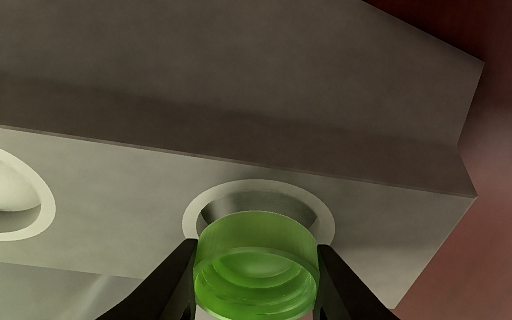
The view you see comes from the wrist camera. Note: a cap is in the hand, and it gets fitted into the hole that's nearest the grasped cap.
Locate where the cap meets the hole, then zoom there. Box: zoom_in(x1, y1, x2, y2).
zoom_in(160, 70, 410, 320)
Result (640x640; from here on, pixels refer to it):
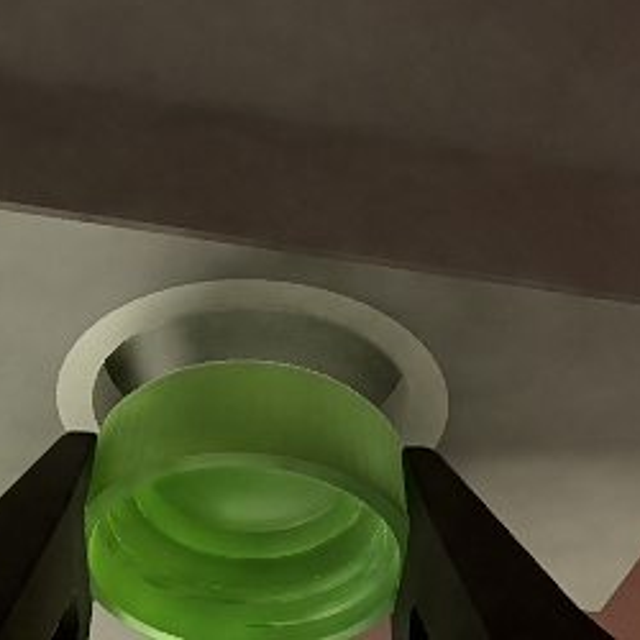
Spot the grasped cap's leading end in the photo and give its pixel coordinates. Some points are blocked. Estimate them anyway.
[249, 458]
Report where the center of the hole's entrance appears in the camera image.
[252, 412]
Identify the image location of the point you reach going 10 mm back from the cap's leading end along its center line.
[246, 541]
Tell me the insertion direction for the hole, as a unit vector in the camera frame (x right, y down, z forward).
[0.02, -0.68, 0.74]
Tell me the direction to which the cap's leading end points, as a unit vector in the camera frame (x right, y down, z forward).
[0.02, -0.62, 0.78]
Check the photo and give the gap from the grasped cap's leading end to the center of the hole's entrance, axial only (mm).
4.4
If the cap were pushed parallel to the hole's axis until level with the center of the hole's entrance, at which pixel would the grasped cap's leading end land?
[250, 422]
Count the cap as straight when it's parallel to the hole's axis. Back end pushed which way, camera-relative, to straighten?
Away from the camera.
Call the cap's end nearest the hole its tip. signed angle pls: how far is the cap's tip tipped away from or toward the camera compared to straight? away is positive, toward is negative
+4.0°
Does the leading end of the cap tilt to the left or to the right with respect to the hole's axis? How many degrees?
0.1 degrees right
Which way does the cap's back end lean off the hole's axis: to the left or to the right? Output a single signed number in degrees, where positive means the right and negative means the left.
-0.1
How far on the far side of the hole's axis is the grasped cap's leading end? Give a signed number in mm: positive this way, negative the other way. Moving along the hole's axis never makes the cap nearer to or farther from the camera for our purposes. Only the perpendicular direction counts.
1.7
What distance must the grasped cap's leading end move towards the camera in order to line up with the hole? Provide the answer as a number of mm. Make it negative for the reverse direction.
1.7
